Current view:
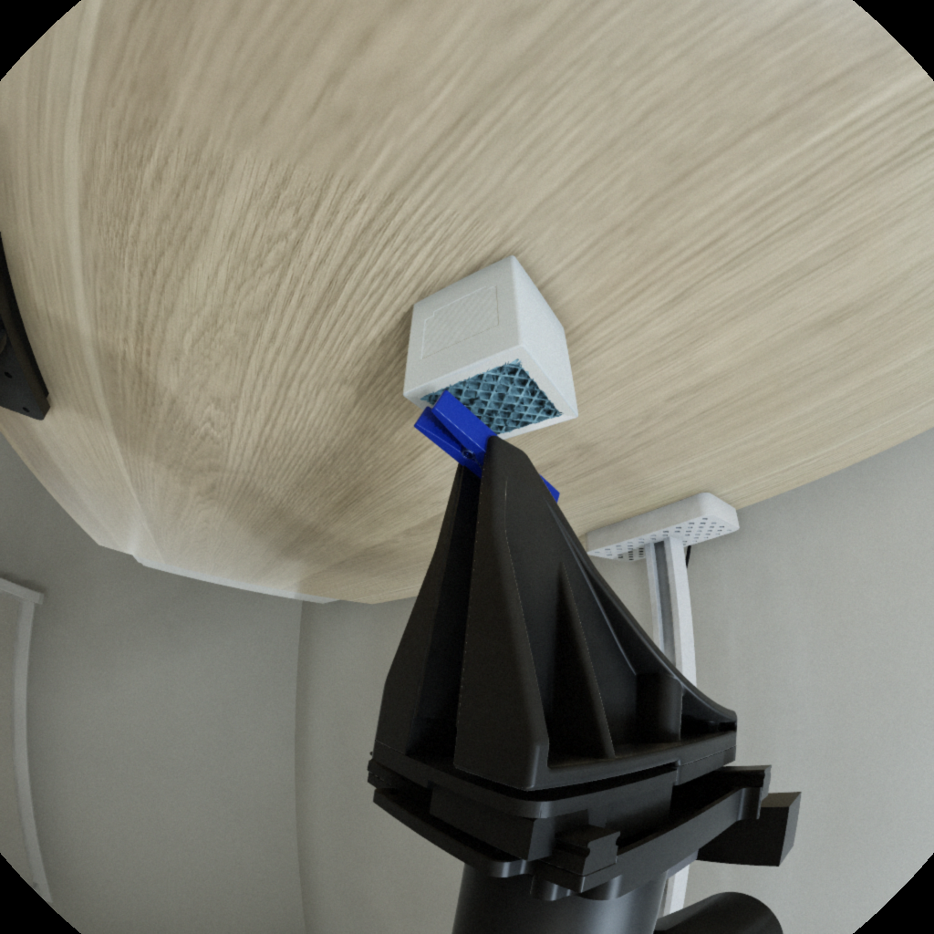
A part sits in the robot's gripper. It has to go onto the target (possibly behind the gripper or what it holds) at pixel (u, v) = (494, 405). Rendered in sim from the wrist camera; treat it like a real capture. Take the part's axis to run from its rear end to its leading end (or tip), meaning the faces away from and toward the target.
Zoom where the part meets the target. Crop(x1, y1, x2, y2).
crop(350, 240, 680, 570)
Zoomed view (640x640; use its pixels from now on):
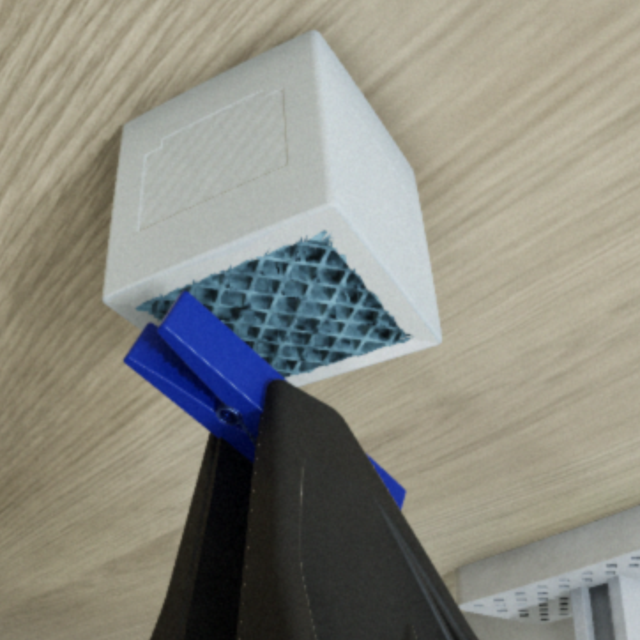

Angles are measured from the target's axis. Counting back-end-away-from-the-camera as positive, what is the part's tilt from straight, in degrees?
-16 degrees

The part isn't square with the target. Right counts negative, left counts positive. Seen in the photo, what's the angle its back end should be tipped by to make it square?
-18°

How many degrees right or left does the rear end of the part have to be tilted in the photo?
18° right.
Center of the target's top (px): (280, 321)
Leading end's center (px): (284, 407)
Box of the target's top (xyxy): [96, 199, 446, 406]
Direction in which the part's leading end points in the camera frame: [0.34, -0.71, 0.61]
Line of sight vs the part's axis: 48 degrees
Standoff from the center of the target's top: 15 mm
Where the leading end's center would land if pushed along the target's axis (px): (281, 321)
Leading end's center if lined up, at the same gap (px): (282, 406)
